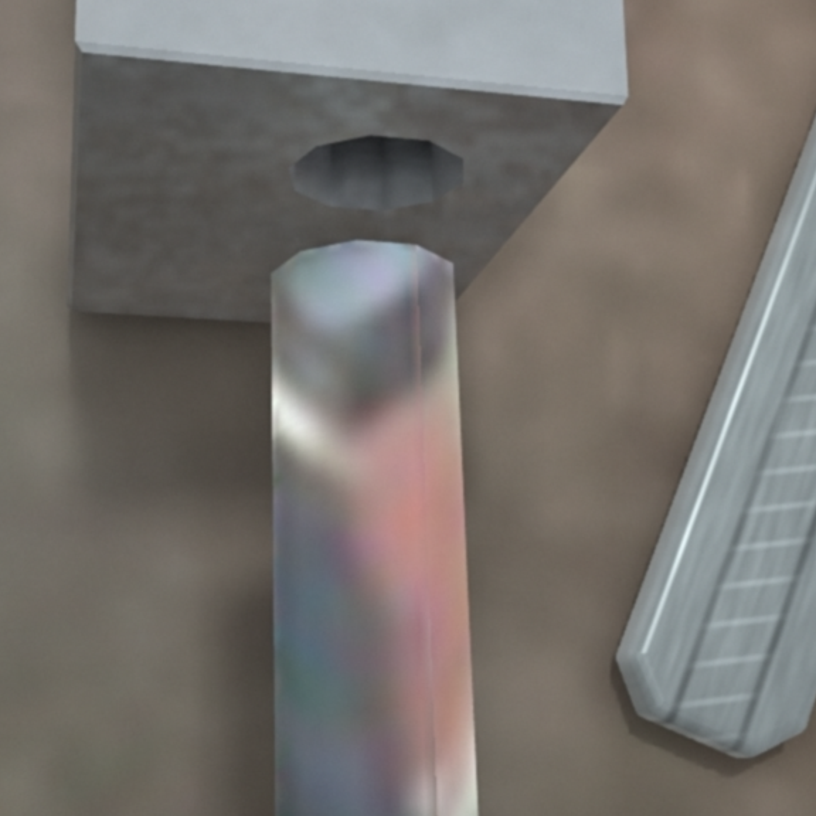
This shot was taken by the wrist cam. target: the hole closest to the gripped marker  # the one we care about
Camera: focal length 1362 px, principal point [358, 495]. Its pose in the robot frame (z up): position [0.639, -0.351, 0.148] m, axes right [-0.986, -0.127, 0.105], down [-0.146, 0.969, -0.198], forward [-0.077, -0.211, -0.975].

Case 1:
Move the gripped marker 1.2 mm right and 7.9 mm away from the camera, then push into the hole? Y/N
No. Swing the gripped marker's tail end 4° away from the camera, pivoting on its leading end. Then make that move, and guide it straight in.

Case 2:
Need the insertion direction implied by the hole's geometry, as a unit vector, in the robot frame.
[0.14, -0.99, 0.00]

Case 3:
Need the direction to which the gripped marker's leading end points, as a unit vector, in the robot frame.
[0.14, -0.99, -0.07]

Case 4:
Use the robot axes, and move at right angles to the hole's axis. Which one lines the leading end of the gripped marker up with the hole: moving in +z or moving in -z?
-z

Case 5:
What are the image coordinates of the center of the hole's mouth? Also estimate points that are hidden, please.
[376, 175]

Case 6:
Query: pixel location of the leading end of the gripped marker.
[363, 279]

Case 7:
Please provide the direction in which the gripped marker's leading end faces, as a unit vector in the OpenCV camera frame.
[-0.02, -0.96, 0.26]

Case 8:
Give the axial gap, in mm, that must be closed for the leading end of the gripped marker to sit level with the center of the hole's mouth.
12.2 mm

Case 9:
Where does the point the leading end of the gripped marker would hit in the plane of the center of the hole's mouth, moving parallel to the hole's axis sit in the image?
[361, 132]

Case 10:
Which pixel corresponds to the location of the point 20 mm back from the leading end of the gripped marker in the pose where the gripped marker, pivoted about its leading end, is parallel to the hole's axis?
[367, 535]

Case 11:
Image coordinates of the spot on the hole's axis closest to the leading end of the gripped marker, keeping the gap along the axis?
[379, 313]
